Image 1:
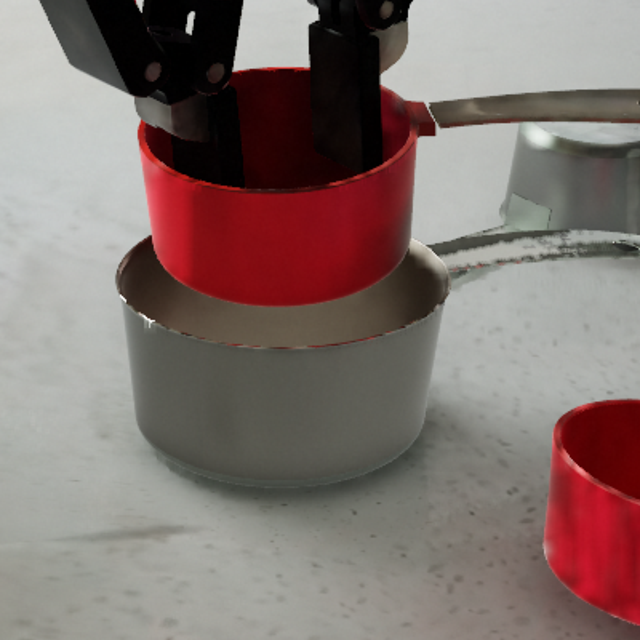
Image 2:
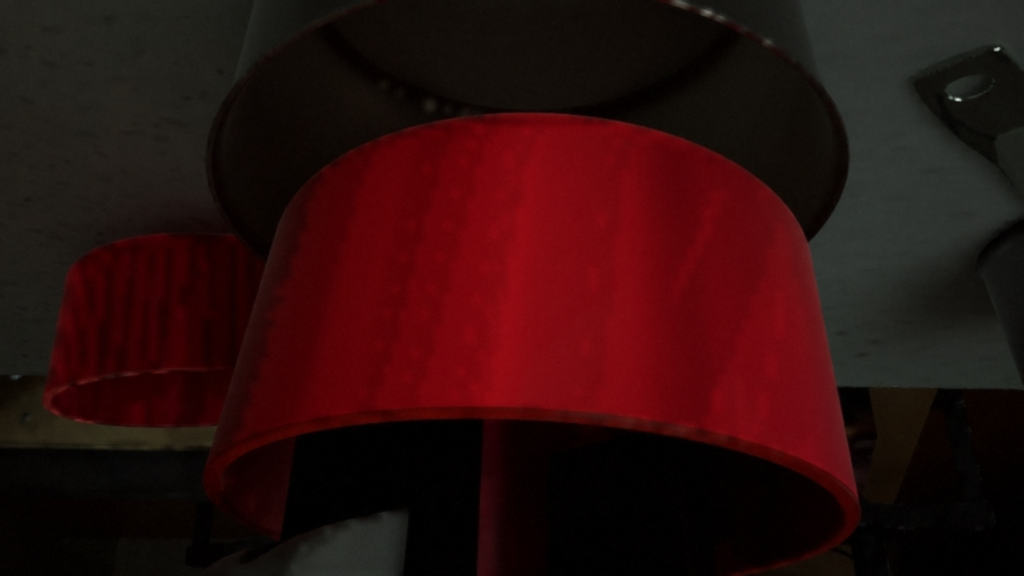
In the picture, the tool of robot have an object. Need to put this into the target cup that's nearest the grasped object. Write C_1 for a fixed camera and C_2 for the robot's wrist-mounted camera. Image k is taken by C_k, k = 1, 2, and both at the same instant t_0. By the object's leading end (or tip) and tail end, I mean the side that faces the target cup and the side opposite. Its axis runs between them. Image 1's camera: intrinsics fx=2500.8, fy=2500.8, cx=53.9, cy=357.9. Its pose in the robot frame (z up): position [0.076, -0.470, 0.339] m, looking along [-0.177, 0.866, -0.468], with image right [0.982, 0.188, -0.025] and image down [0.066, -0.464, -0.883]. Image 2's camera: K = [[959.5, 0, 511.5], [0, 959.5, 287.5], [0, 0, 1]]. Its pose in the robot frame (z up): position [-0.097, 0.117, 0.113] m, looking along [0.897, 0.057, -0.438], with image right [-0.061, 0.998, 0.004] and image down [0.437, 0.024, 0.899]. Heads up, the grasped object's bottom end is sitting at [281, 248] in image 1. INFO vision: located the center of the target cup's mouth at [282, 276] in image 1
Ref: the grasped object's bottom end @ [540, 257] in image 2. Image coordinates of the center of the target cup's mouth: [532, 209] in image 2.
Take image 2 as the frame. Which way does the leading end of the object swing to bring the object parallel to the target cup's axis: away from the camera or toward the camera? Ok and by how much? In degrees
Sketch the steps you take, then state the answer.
If it were straight, the object would be seen about 62° from end-on
It's seen about 60° from end-on
Its tail end leans 62 - 60 = 2° toward the camera, so its leading end points away from the camera
Answer: toward, 2 degrees
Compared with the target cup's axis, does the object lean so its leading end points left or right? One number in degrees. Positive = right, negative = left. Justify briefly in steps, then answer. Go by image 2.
Leading end at [540, 257]
30 mm back along its center line: [529, 475]
If it were straight, that would be at [544, 477]
The difference has a component of 14.9 px left
At about 8.33 px/mm, that's 14.9 / 8.33 = 1.8 mm
Its tail end leans asin(1.8 / 30) = 3° that way, so its leading end points right
Answer: +3
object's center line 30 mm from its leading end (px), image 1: [279, 147]
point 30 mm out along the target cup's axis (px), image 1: [284, 172]
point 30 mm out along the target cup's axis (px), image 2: [535, 418]
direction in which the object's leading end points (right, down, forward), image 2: [0.06, -0.88, 0.47]
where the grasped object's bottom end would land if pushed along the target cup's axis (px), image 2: [539, 208]
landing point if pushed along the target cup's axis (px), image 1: [281, 274]
